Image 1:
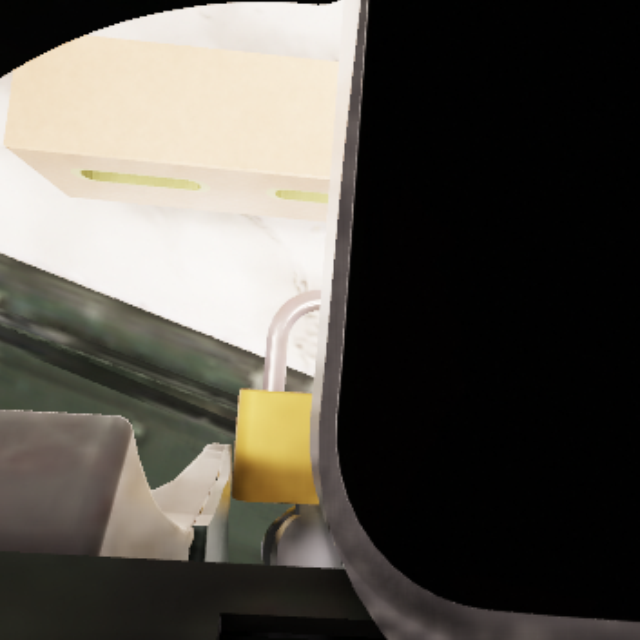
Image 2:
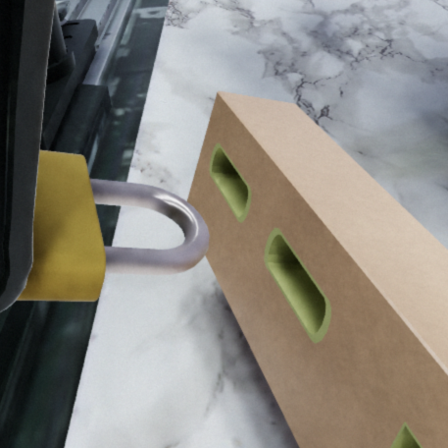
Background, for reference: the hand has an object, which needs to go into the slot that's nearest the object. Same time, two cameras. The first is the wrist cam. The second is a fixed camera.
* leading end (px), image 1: (324, 289)
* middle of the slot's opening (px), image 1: (333, 199)
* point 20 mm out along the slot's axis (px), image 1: (326, 277)
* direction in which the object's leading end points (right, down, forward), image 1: [0.07, -0.99, 0.11]
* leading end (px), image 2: (206, 231)
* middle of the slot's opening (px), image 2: (294, 281)
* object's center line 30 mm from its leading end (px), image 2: (58, 220)
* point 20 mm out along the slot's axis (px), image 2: (213, 278)
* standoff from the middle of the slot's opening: 24.6 mm
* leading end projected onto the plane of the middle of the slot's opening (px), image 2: (309, 238)
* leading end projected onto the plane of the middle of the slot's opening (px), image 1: (334, 187)

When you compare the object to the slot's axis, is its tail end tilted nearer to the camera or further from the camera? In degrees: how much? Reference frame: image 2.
nearer, 1.2°

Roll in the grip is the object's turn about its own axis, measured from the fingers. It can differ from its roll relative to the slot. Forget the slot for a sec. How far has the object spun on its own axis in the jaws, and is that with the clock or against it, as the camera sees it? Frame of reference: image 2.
7.4 degrees with the clock

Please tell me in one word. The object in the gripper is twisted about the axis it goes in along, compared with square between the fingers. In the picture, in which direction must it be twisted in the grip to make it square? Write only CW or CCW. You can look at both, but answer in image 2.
CCW

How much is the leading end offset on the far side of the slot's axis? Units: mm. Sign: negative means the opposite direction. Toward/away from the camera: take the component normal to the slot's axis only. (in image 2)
-5.9

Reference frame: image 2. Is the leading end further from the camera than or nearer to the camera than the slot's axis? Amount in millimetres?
nearer, 5.9 mm

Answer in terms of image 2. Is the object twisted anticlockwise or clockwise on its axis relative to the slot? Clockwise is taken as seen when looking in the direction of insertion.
clockwise
